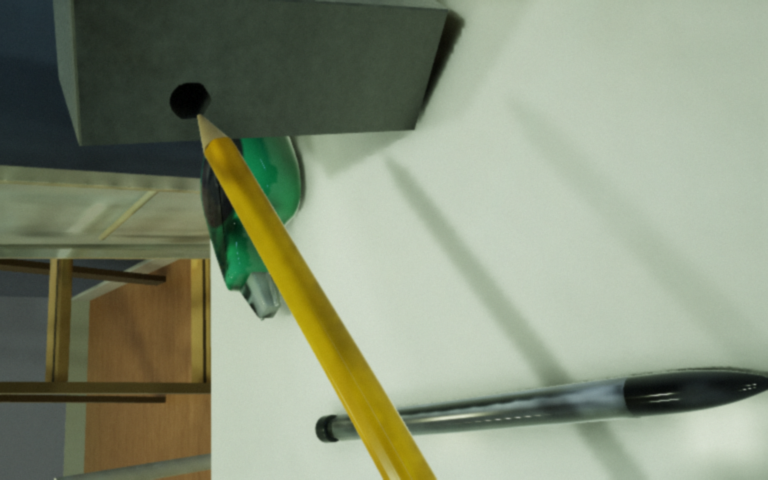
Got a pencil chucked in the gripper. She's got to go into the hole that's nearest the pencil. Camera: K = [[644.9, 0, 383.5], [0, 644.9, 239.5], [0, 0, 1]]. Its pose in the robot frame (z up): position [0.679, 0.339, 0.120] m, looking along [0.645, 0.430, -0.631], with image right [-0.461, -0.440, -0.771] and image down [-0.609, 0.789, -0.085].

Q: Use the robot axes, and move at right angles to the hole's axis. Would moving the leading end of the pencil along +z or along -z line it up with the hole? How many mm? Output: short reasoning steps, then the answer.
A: Move right ≈ -0.1 mm, along [0.00, -0.70, -0.72]
Move farther from the camera ≈ 3.4 mm, along [0.00, 0.72, -0.70]
z: -0.1 × -0.72 + 3.4 × -0.7 = -2.3 mm
=> -z, 2.3 mm

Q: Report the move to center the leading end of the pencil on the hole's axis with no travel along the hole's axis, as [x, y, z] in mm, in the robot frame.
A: [0.0, 2.5, -2.3]

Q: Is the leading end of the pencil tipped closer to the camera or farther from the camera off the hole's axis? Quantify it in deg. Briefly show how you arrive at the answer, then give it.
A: Leading end at [199, 115]
50 mm back along its center line: [284, 262]
If it were straight, that would be at [274, 247]
The difference has a component of 18.9 px farther from the camera
At about 3.76 px/mm, that's 18.9 / 3.76 = 5.0 mm
Its tail end leans asin(5.0 / 50) = 6° that way, so its leading end points closer to the camera
=> closer, 6°

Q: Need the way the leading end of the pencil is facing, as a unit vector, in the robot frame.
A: [0.99, -0.07, 0.07]

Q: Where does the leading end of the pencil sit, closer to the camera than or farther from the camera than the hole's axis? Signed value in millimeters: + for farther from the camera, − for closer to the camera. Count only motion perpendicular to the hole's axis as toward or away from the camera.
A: -3.4

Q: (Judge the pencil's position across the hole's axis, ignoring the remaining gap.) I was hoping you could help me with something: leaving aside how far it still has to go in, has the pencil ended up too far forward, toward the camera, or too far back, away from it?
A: forward

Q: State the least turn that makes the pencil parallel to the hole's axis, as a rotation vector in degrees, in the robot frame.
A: [0, 4, 4]

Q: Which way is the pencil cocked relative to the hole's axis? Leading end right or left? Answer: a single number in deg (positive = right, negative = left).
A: 0

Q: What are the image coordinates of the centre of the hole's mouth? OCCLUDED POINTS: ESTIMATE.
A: [190, 101]

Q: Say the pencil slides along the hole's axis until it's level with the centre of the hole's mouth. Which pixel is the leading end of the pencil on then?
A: [184, 90]
